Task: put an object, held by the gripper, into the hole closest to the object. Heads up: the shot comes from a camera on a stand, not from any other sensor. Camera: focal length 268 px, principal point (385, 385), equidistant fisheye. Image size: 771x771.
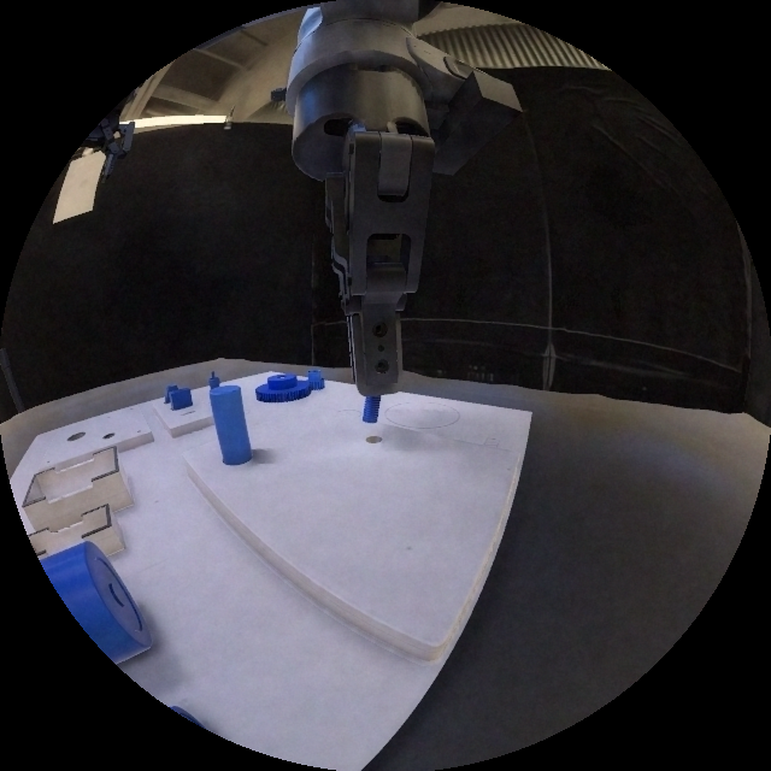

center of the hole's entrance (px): (374, 439)
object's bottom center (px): (369, 420)
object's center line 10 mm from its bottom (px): (372, 402)
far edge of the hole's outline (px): (373, 435)
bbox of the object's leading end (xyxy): [361, 418, 377, 423]
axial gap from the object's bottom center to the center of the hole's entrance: 11 mm
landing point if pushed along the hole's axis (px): (370, 439)
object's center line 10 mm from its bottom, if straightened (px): (369, 402)
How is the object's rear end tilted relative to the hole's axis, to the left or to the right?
right
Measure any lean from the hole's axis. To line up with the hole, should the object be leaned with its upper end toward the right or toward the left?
Its upper end should be leaned toward the left.
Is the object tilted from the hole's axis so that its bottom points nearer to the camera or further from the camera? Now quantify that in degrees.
nearer, 4.6°
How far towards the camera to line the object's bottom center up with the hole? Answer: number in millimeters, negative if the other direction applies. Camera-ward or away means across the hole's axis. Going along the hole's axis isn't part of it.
-1
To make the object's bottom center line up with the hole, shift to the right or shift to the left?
right
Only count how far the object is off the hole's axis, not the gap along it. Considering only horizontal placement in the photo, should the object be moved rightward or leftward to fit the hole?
It should be moved rightward.
